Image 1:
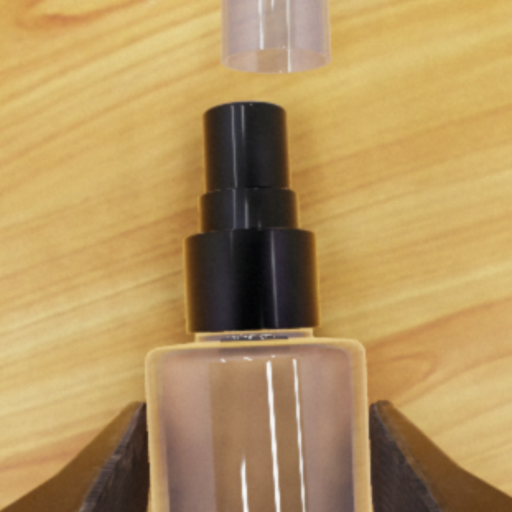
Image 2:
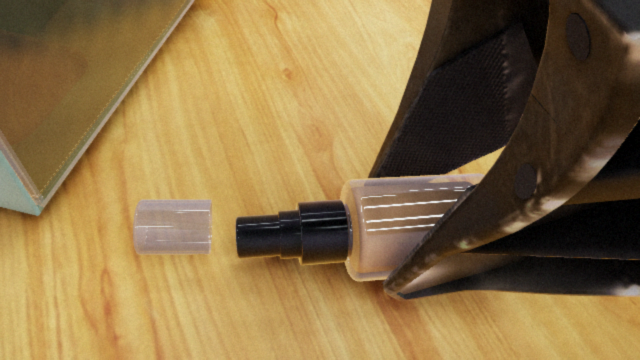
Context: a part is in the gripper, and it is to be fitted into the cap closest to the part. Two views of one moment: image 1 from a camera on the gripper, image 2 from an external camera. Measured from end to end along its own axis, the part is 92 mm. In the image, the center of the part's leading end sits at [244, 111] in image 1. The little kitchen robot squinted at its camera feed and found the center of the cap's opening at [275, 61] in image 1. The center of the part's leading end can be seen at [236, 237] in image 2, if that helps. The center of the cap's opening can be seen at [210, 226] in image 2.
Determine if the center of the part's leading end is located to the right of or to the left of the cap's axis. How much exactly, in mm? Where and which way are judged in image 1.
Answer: 5.6 mm left
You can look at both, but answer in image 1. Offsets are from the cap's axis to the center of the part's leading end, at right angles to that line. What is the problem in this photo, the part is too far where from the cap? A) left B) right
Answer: A
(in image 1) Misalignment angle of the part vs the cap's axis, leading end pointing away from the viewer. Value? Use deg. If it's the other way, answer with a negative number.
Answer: 5
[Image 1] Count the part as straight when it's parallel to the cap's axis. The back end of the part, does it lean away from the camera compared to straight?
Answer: No
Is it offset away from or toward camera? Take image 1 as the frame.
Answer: Toward
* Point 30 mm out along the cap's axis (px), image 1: [279, 231]
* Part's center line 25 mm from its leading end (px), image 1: [250, 255]
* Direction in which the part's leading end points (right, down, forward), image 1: [-0.04, -1.00, 0.07]
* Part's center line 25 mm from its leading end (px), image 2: [307, 232]
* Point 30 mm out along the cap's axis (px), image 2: [294, 226]
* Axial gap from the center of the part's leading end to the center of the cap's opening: 9.1 mm
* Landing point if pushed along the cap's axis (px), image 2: [209, 237]
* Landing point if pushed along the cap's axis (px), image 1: [243, 59]
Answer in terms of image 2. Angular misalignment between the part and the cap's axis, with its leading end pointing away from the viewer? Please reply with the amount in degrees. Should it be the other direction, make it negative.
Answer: 3
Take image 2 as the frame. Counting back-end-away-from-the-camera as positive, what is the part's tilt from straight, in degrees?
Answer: -3 degrees
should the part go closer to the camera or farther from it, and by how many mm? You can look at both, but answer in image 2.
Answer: farther from the camera, 4.5 mm
